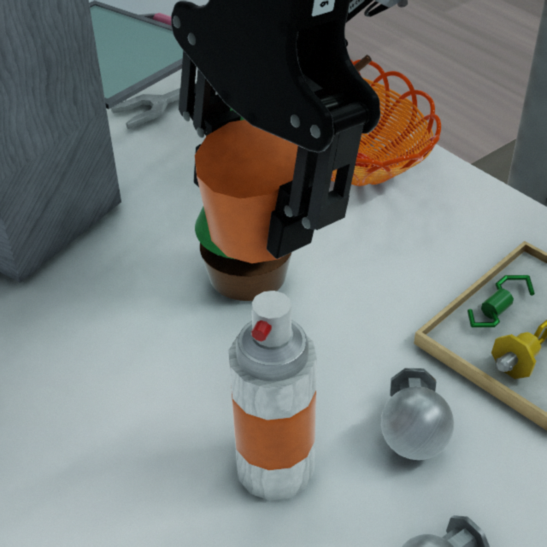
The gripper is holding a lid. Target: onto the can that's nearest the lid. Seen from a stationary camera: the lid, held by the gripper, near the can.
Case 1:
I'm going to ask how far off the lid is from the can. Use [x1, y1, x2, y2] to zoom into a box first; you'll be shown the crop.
[160, 100, 420, 360]
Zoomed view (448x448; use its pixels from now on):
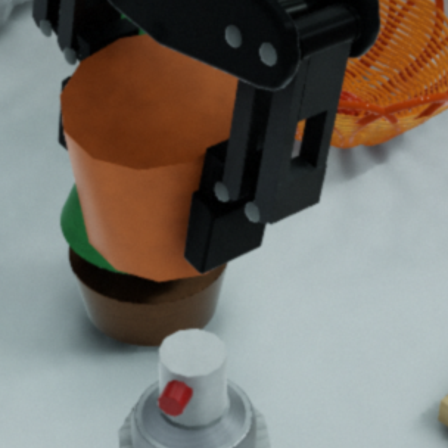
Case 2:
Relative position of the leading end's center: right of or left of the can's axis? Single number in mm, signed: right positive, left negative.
-4.2
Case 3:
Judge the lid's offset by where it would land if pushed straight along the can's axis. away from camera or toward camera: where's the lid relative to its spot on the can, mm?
toward camera, 1.8 mm
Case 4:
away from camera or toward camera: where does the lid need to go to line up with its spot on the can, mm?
away from camera, 1.8 mm
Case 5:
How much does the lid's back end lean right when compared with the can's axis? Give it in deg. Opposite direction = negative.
-4.6
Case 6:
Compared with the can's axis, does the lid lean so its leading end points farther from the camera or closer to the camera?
farther
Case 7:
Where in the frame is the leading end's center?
x=172, y=212
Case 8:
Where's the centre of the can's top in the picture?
x=192, y=352
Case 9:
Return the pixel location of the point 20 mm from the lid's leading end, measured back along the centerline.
x=163, y=157
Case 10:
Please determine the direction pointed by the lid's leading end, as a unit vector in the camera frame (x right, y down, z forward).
[0.09, 0.60, 0.80]
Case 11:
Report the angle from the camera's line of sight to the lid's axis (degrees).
40.6
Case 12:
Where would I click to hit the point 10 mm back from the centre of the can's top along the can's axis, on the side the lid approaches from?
x=191, y=325
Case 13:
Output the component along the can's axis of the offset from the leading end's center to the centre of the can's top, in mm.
50.2
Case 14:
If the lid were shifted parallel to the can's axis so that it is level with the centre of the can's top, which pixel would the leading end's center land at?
x=176, y=357
